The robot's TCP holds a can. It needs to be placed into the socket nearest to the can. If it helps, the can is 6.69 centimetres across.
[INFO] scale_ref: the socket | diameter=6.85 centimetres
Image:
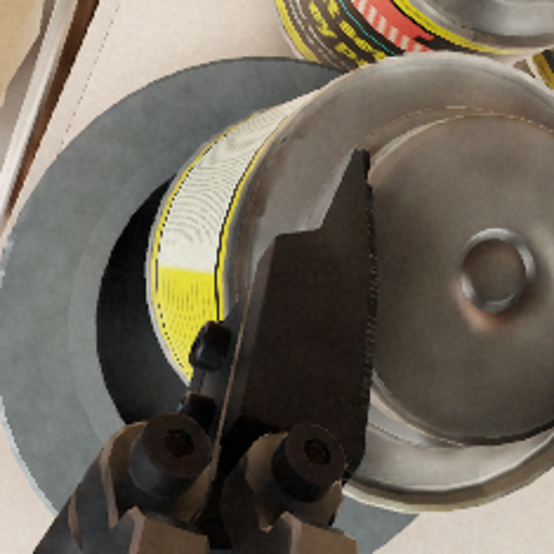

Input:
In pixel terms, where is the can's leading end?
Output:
(309, 262)
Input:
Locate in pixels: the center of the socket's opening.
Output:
(268, 310)
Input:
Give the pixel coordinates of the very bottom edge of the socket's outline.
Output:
(260, 489)
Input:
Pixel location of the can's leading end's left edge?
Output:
(144, 260)
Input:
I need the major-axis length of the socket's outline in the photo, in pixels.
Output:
351
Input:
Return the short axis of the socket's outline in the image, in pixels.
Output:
324
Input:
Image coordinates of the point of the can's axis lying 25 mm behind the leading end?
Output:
(343, 264)
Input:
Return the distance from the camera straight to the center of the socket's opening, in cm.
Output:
26.3 cm
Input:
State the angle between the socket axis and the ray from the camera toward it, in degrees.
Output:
13
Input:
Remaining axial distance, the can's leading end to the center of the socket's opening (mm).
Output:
Unclear when looking along the axis: roughly 0 to 14 mm. A look from the side would settle it.
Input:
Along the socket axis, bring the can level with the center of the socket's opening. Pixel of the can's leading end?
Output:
(305, 262)
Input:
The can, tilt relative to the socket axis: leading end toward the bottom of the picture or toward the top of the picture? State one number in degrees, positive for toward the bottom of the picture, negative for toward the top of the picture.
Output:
-2
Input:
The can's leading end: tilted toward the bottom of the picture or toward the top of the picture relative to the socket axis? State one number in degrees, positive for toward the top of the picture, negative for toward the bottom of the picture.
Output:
+2
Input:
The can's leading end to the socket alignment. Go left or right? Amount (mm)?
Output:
7.3 mm left
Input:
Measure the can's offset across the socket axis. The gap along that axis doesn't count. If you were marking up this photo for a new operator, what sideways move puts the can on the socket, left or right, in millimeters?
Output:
Left, 7.3 mm
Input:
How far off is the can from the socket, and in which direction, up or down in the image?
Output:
9.6 mm up
